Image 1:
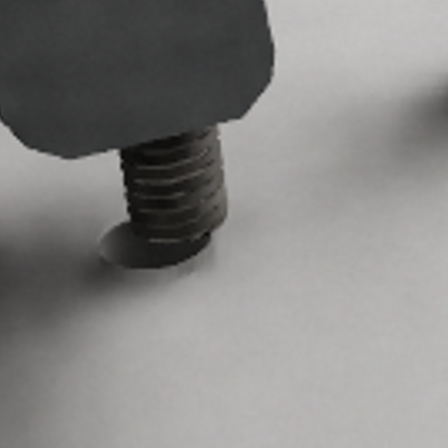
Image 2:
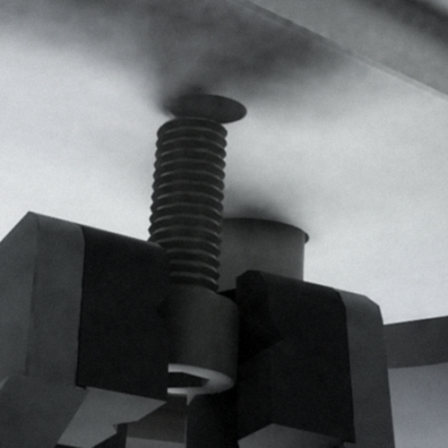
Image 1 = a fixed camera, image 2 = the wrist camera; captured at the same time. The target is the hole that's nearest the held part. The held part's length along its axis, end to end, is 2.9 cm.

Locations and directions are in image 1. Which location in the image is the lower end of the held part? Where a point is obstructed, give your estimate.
[179, 220]
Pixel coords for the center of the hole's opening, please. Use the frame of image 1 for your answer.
[154, 239]
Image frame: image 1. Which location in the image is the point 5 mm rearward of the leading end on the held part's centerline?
[172, 165]
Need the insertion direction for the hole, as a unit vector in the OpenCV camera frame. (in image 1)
[0.03, 0.96, 0.28]
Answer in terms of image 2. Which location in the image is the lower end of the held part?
[192, 130]
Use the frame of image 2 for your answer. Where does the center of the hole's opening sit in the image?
[207, 110]
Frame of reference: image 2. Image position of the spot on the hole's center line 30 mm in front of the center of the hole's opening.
[189, 378]
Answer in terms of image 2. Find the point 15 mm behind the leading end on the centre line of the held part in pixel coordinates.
[183, 255]
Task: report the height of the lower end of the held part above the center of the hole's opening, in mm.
2 mm
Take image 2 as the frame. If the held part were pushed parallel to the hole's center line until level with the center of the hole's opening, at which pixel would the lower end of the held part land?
[193, 114]
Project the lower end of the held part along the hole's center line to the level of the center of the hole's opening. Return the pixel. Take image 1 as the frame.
[181, 241]
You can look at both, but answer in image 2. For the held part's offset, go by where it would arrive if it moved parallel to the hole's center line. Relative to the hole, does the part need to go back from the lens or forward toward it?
Forward toward the lens, 2 mm.
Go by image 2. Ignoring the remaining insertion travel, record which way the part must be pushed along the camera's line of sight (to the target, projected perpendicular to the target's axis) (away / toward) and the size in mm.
Toward, 2 mm
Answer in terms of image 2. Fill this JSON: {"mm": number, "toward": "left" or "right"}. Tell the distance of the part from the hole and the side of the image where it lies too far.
{"mm": 2, "toward": "left"}
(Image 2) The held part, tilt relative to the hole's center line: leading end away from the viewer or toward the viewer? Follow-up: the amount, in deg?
Away, 3.6°
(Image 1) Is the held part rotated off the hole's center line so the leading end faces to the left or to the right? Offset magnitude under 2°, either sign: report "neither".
Right
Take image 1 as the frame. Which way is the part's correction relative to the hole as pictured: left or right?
Left
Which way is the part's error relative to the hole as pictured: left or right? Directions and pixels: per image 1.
Right
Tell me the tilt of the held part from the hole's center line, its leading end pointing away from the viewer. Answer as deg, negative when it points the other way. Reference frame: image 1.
1.3
